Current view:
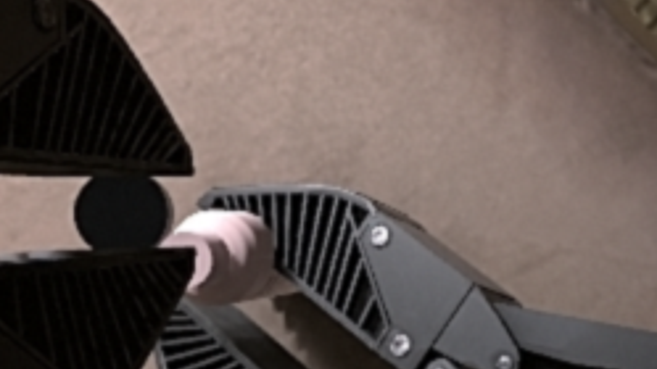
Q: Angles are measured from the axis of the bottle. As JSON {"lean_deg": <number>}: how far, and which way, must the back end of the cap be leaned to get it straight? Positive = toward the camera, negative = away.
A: {"lean_deg": -17.3}

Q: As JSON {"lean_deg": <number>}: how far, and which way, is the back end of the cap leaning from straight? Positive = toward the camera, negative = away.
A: {"lean_deg": 17.3}

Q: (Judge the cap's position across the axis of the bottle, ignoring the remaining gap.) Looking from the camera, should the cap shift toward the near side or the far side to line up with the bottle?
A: Near side

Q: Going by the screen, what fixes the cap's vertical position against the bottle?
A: Bring it lower

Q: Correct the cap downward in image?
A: Yes

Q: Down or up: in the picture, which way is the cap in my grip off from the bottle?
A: up
